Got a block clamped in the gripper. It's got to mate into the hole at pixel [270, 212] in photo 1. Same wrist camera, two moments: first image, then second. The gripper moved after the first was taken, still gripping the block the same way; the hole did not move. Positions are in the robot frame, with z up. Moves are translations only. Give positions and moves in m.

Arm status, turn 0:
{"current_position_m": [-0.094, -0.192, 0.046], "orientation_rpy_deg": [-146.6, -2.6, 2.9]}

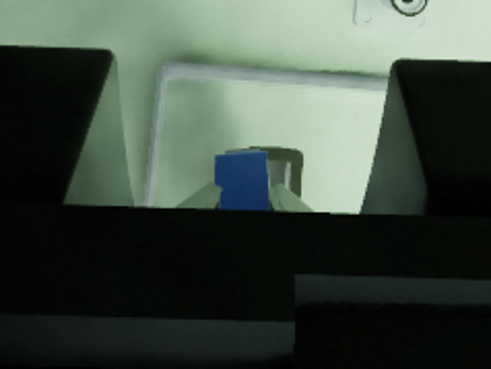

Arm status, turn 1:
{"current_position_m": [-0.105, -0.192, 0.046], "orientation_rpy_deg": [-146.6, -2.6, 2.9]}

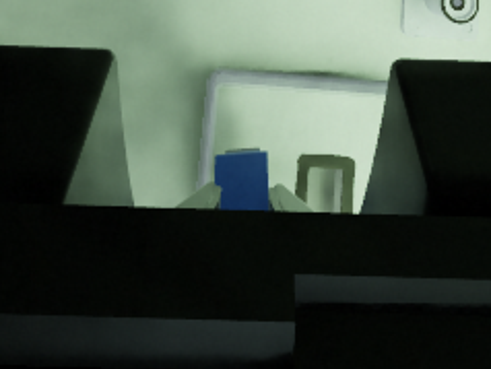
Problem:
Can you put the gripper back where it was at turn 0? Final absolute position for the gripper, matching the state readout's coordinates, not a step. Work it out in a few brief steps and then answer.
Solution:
Now at [-0.105, -0.192, 0.046]
Move by [0.011, 0.000, 0.000]
x: -0.105 + 0.011 = -0.094
y: -0.192 + 0.000 = -0.192
z: 0.046 + 0.000 = 0.046
So: [-0.094, -0.192, 0.046]
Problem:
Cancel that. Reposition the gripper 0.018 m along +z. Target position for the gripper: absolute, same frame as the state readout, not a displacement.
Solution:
[-0.105, -0.192, 0.064]
